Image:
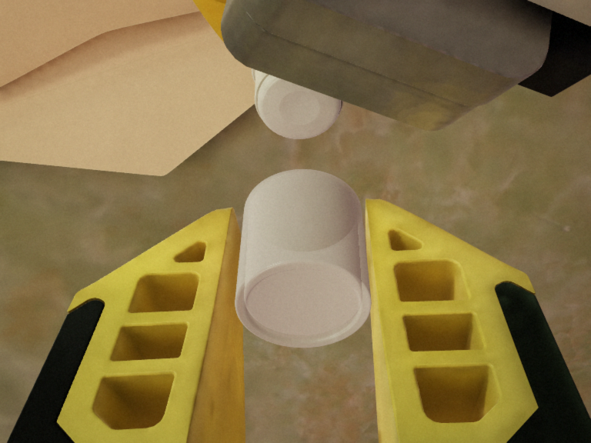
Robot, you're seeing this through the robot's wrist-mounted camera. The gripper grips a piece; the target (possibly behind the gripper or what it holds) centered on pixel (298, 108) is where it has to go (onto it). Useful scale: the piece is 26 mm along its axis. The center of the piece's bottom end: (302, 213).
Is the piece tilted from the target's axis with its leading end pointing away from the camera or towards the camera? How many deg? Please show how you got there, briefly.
Leading end at (302, 213)
20 mm back along its center line: (303, 283)
If it were straight, that would be at (302, 282)
The difference has a component of 0.9 px away from the camera
At about 3.43 px/mm, that's 0.9 / 3.43 = 0.3 mm
Its rear end leans asin(0.3 / 20) = 1° that way, so its leading end points towards the camera
Answer: 1° towards

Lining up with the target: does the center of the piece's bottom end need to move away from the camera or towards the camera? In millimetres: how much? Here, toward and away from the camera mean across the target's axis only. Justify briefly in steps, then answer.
Leading end at (302, 213), target at (298, 108)
Gap along the axis ≈ 33.1 mm
Pushed straight on, it lands at (303, 124)
Its miss has a component of 15.9 px away from the camera
Scale that way ≈ 3.35 px/mm
Offset = 15.9 / 3.35 = 4.7 mm
Answer: 4.7 mm towards

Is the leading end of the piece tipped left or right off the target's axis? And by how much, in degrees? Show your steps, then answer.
Leading end at (302, 213)
20 mm back along its center line: (303, 283)
If it were straight, that would be at (302, 282)
The difference has a component of 0.6 px right
At about 5.13 px/mm, that's 0.6 / 5.13 = 0.1 mm
Its rear end leans asin(0.1 / 20) = 0° that way
Answer: 0°

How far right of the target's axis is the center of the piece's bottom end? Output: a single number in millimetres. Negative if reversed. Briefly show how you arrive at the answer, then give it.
Leading end at (302, 213), target at (298, 108)
Gap along the axis ≈ 33.1 mm
Pushed straight on, it lands at (303, 124)
Its miss has a component of 4.9 px right
Scale that way ≈ 4.02 px/mm
Offset = 4.9 / 4.02 = 1.2 mm
Answer: +1.2
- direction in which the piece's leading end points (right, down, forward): [0.01, -0.69, 0.72]
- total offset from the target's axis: 4.9 mm
